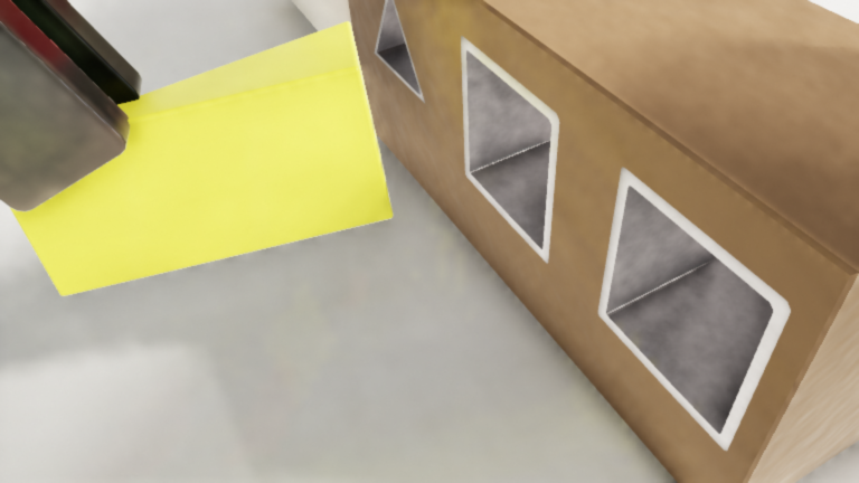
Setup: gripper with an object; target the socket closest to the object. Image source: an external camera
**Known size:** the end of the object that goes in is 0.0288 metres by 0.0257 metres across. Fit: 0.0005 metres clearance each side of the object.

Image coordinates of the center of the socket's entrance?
(505, 151)
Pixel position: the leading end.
(371, 117)
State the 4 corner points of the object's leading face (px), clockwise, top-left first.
(349, 19), (381, 156), (394, 219), (359, 65)
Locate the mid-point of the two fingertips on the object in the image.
(89, 146)
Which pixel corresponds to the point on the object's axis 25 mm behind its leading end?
(234, 147)
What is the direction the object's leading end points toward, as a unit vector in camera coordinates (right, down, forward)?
[0.98, -0.22, 0.03]
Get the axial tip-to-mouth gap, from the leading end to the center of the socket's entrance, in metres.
0.021 m
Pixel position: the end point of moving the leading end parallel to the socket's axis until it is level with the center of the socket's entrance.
(470, 81)
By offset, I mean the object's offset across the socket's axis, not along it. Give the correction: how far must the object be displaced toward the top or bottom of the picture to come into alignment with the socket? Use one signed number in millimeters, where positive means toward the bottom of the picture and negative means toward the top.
+14 mm
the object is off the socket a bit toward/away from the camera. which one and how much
away, 4 mm
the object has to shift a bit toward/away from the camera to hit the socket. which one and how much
toward, 4 mm
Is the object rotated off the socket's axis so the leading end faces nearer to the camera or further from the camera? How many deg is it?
Nearer, 17.1°
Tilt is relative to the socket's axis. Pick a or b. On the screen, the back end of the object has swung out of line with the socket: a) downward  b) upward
b
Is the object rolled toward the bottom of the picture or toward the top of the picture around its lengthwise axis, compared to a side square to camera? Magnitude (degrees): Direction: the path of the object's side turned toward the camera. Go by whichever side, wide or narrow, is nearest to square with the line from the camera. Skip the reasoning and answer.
Down, 23.2°
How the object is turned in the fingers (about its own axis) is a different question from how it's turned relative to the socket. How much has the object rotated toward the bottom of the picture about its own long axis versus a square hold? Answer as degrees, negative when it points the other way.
-8.5
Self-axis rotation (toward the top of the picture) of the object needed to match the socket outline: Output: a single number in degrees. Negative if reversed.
-12.1
